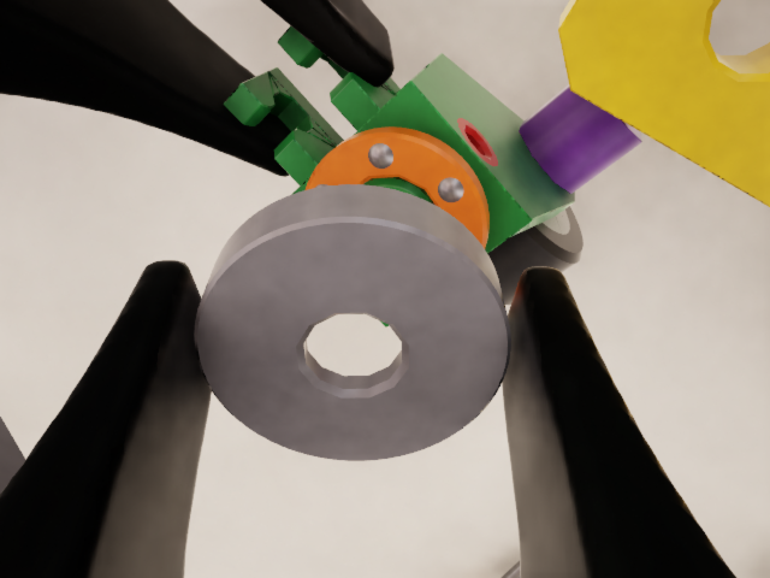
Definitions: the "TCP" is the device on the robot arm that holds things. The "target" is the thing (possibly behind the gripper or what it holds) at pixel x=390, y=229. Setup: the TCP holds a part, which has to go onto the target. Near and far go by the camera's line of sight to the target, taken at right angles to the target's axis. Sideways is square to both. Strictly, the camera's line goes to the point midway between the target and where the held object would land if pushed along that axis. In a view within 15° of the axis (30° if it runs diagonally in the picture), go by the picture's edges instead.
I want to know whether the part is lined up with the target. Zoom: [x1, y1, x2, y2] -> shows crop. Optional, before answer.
[220, 60, 690, 530]
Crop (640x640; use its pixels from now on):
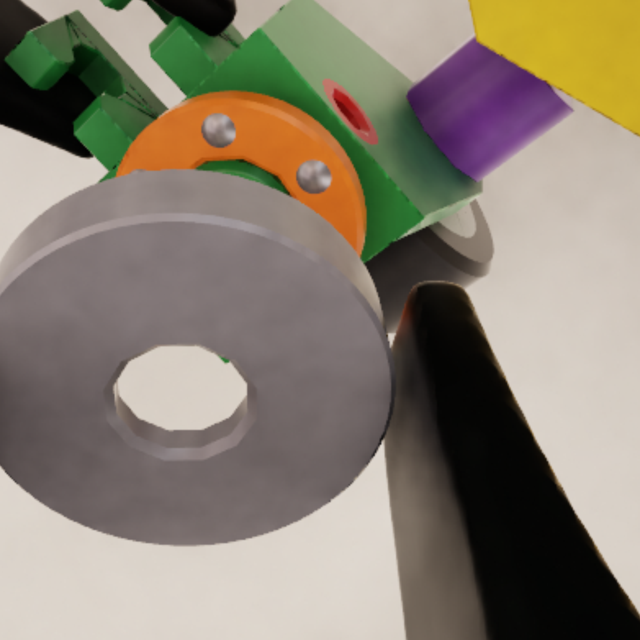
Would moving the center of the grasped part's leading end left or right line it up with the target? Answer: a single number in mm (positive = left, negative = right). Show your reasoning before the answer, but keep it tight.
Leading end at [184, 346], target at [231, 230]
Gap along the axis ≈ 35.6 mm
Pushed straight on, it lands at [249, 234]
Its miss has a component of 17.5 px right
Scale that way ≈ 6.56 px/mm
Offset = 17.5 / 6.56 = 2.7 mm
Answer: 2.7
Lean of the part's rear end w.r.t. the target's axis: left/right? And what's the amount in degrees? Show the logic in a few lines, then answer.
Leading end at [184, 346]
10 mm back along its center line: [180, 402]
If it were straight, that would be at [158, 391]
The difference has a component of 24.7 px right
At about 9.12 px/mm, that's 24.7 / 9.12 = 2.7 mm
Its rear end leans asin(2.7 / 10) = 16° that way, so its leading end points left
Answer: right, 16 degrees
